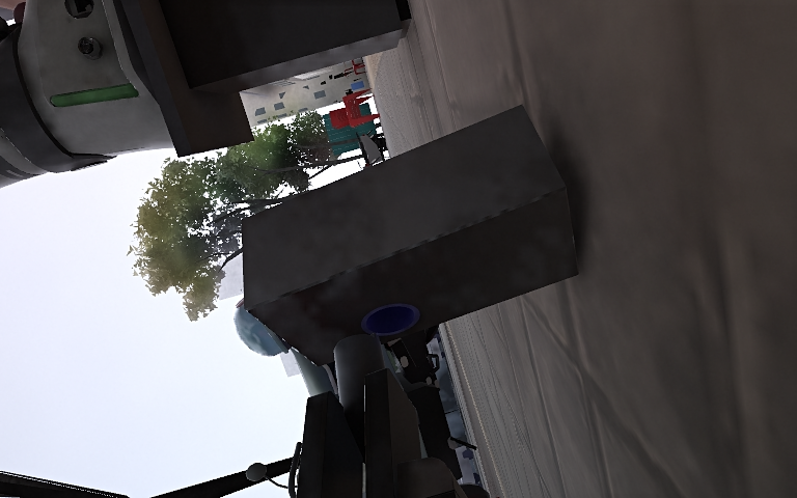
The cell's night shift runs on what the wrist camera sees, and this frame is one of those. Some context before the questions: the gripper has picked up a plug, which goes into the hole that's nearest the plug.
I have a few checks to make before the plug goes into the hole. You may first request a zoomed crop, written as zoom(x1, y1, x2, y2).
zoom(290, 270, 470, 450)
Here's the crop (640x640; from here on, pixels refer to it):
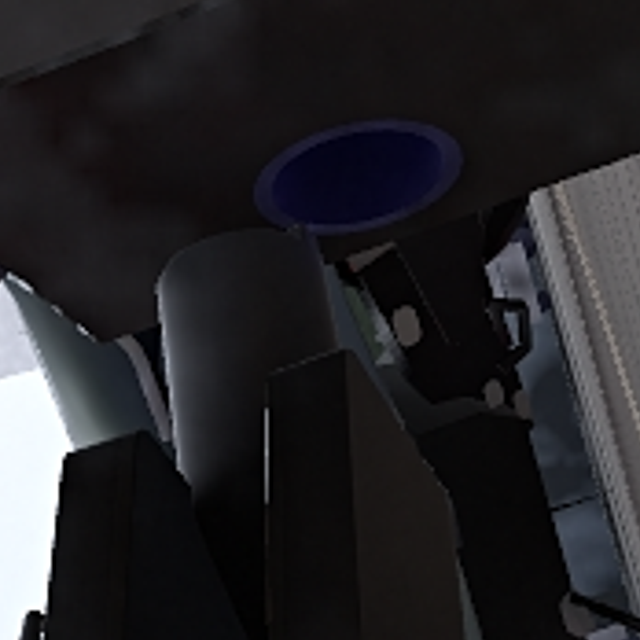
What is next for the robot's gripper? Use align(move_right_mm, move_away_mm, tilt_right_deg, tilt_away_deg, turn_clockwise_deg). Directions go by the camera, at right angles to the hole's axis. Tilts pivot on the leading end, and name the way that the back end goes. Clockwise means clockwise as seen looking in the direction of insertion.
align(11.8, 4.1, 1, 0, 0)
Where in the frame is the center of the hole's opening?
(358, 179)
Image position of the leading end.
(239, 255)
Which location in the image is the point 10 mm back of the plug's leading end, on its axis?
(255, 359)
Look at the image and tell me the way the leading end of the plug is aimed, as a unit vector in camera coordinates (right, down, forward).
[-0.18, -0.78, 0.60]
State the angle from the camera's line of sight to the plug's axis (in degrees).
62
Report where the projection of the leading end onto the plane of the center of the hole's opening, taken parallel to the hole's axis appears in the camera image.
(227, 182)
